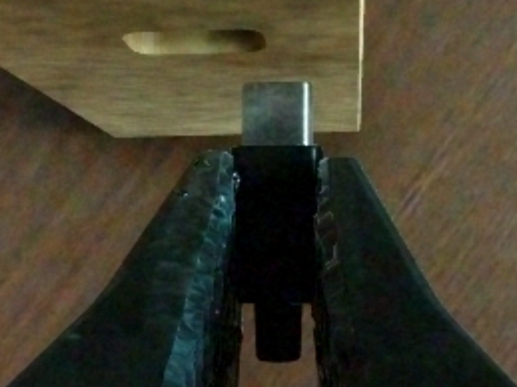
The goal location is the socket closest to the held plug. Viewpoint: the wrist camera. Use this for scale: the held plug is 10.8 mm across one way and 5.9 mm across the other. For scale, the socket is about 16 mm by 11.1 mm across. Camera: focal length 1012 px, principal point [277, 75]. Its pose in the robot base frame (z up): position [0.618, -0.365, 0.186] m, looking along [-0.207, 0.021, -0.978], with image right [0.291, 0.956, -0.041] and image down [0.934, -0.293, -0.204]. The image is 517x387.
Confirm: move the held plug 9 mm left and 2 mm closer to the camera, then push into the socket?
No. Tilt the held plug's back end 4 deg closer to the camera, pivoting on its leading end. Turn it 3 deg clockwise, as seen from its back end. Then make that move, and slide it straight in.

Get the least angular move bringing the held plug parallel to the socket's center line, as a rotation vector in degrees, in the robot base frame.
[-1, -4, 1]

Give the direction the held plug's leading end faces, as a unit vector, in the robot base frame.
[-0.95, 0.29, 0.07]

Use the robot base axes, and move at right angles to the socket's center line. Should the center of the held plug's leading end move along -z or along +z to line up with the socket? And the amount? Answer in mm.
+z, 3 mm

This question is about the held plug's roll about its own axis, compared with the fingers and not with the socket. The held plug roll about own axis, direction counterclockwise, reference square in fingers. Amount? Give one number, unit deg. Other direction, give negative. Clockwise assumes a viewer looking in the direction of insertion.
6
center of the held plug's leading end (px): [276, 82]
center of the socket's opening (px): [196, 42]
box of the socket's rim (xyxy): [122, 29, 266, 54]
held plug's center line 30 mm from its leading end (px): [278, 346]
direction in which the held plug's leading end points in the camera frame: [-0.01, -0.99, 0.13]
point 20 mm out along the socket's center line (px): [195, 217]
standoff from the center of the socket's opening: 4 mm
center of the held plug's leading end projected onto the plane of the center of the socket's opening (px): [276, 46]
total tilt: 4 deg
